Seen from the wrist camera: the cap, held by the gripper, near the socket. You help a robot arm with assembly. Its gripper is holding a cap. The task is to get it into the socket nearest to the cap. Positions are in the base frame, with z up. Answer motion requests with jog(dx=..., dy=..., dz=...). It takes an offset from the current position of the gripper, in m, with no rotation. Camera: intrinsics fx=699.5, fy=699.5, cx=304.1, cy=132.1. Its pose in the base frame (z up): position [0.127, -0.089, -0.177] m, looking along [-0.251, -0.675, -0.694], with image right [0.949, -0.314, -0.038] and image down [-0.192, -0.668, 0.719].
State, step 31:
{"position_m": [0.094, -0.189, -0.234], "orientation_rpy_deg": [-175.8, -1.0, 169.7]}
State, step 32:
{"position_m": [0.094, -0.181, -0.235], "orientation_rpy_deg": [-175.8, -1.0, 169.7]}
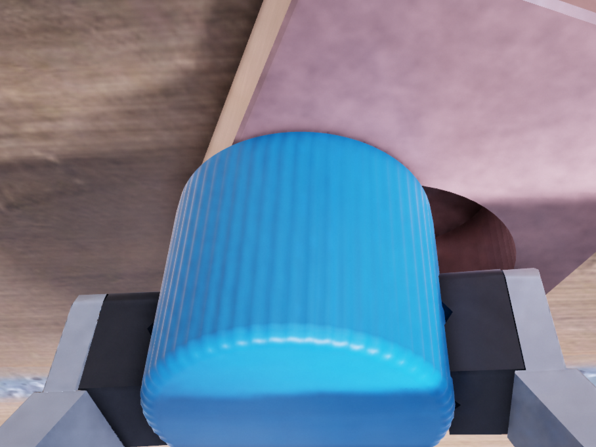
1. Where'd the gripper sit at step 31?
[0.094, -0.189, -0.234]
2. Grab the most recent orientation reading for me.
[-175.8, -1.0, 169.7]
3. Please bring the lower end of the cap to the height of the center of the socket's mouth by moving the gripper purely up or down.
jog(dx=0.000, dy=0.000, dz=-0.002)
